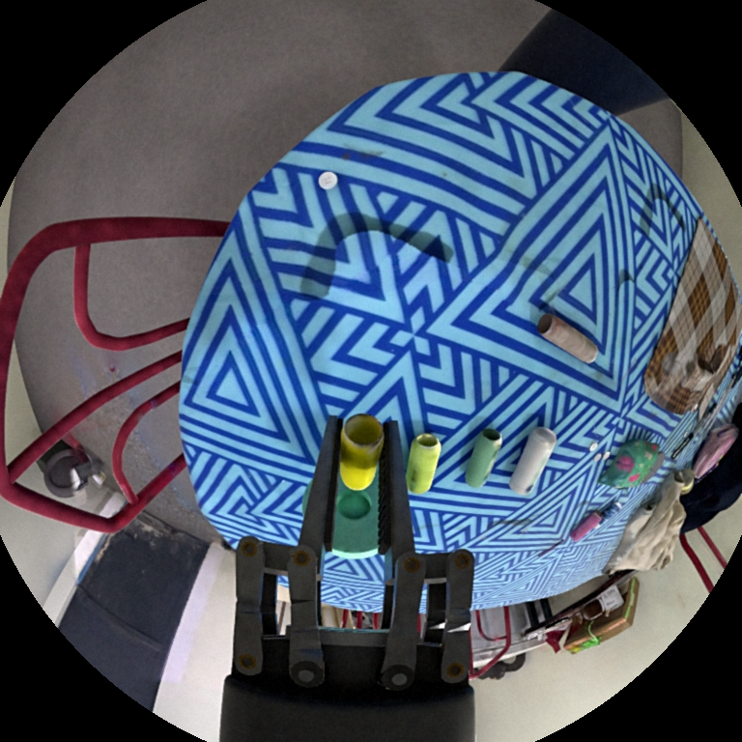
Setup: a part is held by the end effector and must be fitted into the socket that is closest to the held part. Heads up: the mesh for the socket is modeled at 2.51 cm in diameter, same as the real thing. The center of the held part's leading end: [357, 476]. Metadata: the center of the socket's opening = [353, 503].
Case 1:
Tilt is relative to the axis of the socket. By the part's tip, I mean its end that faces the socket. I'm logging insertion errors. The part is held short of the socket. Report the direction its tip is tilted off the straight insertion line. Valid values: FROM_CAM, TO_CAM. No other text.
FROM_CAM
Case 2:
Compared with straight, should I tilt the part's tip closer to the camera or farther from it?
Closer to the camera.
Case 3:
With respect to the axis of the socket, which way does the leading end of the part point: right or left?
Left
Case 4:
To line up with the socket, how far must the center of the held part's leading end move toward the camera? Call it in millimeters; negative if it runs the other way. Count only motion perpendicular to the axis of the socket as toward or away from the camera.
5.5
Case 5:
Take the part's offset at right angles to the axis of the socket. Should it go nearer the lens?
Yes
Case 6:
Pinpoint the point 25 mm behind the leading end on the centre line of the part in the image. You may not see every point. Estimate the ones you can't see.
[359, 459]
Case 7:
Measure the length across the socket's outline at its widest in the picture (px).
35 px
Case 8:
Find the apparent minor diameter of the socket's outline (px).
31 px
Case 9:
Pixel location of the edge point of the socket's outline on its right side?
[371, 503]
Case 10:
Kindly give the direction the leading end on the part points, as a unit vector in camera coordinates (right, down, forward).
[-0.09, 0.70, 0.71]
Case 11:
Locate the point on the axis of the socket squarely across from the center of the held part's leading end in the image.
[353, 484]
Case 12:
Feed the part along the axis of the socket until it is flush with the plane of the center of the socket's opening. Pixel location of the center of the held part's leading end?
[357, 496]
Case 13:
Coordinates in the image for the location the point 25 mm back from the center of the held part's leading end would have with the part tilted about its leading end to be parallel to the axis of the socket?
[357, 456]
